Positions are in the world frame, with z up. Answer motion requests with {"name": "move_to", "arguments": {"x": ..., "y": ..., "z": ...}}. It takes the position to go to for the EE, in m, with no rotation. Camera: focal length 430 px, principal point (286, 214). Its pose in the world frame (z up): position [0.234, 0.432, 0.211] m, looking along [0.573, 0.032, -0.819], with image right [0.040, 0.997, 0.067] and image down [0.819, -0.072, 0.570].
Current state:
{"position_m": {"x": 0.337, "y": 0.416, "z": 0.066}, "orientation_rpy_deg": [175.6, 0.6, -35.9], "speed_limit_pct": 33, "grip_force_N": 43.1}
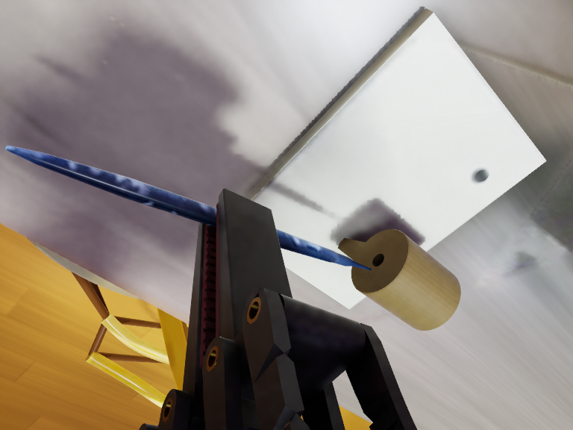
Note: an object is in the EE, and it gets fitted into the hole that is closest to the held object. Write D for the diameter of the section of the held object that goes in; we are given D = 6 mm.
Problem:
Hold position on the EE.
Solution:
{"name": "move_to", "arguments": {"x": 0.337, "y": 0.416, "z": 0.066}}
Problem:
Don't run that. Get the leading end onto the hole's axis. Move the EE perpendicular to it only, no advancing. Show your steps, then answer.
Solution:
Now at {"x": 0.337, "y": 0.416, "z": 0.066}
Move by {"x": -0.003, "y": 0.003, "z": -0.005}
x: 0.337 - 0.003 = 0.334
y: 0.416 + 0.003 = 0.419
z: 0.066 - 0.005 = 0.061
Answer: {"name": "move_to", "arguments": {"x": 0.334, "y": 0.419, "z": 0.061}}
